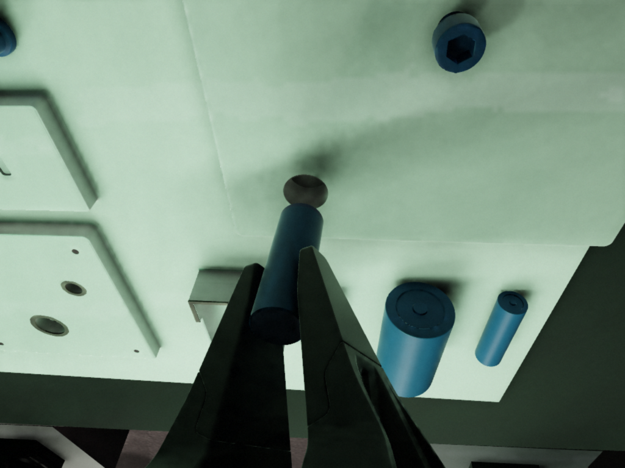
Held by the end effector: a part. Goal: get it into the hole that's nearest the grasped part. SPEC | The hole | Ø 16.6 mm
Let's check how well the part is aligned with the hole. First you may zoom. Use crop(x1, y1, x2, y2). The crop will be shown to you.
crop(180, 110, 470, 400)
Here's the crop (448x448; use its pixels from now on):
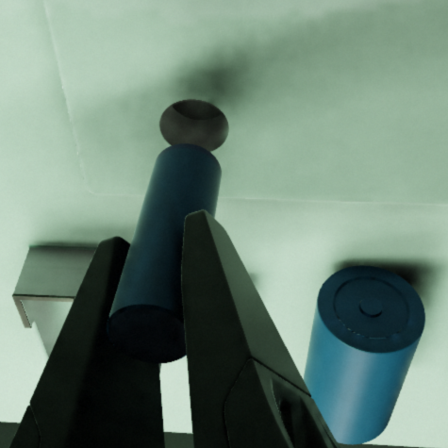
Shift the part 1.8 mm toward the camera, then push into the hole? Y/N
No. Tilt the part's back end 3° right and 6° away from the camera, pivoting on its leading end. Then make that move, and guide it straight in.
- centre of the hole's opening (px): x=194, y=127
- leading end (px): x=188, y=170
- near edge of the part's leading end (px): x=192, y=142
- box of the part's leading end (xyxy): [154, 142, 221, 196]
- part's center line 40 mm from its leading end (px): x=158, y=298
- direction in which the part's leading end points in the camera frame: [0.12, -0.62, 0.78]
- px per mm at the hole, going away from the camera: 3.2
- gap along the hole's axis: 13.4 mm
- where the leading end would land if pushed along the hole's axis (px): x=193, y=133
